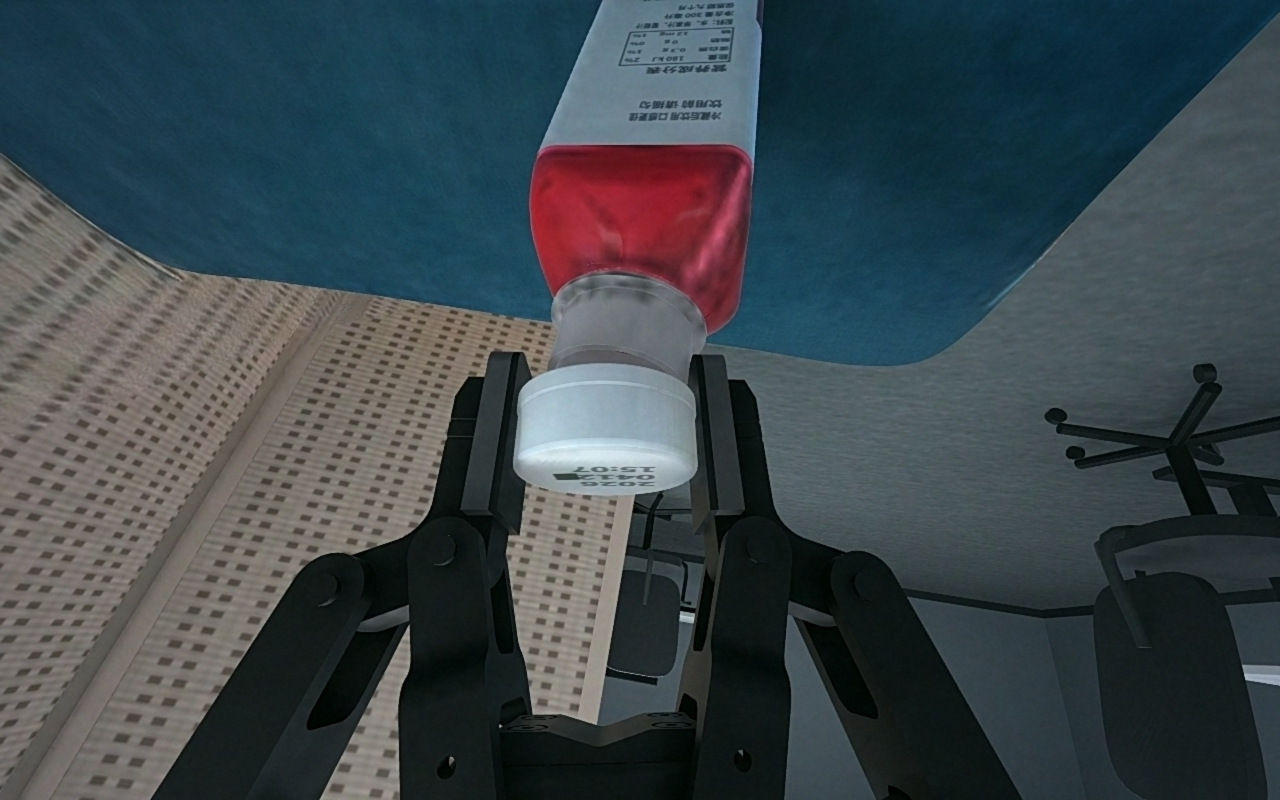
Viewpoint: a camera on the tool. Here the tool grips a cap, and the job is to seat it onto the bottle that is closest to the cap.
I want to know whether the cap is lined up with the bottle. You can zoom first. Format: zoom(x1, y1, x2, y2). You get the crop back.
zoom(480, 270, 730, 520)
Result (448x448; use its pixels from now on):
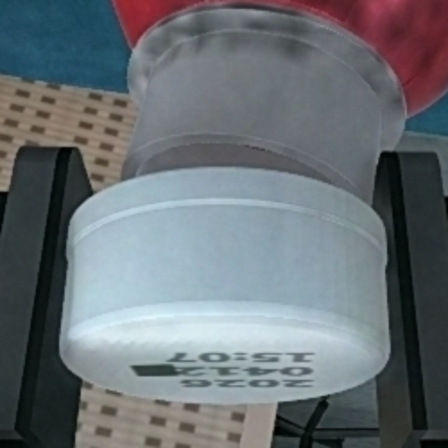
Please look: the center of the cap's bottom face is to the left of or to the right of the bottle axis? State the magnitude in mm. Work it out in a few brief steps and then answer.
Leading end at (229, 241), bottle at (244, 208)
Gap along the axis ≈ 6.2 mm
Pushed straight on, it lands at (237, 200)
Its miss has a component of 7.4 px left
Scale that way ≈ 7.5 px/mm
Offset = 7.4 / 7.5 = 1.0 mm
Final answer: 1.0 mm left
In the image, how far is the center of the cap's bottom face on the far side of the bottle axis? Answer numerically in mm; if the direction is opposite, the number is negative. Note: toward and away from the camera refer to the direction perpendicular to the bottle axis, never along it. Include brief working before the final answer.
Leading end at (229, 241), bottle at (244, 208)
Gap along the axis ≈ 6.2 mm
Pushed straight on, it lands at (237, 200)
Its miss has a component of 5.8 px to the near side
Scale that way ≈ 3.65 px/mm
Offset = 5.8 / 3.65 = 1.6 mm
Final answer: -1.6
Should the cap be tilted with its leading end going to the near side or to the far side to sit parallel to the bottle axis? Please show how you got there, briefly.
Leading end at (229, 241)
10 mm back along its center line: (227, 315)
If it were straight, that would be at (213, 312)
The difference has a component of 1.1 px to the far side
At about 2.97 px/mm, that's 1.1 / 2.97 = 0.4 mm
Its tail end leans asin(0.4 / 10) = 2° that way, so its leading end points to the near side
Final answer: Far side
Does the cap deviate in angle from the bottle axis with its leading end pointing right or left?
Left
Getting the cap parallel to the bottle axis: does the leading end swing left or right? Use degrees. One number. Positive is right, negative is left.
+10
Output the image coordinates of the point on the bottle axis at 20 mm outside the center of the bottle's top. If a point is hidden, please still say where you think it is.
(214, 347)
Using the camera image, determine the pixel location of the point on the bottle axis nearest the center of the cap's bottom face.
(235, 248)
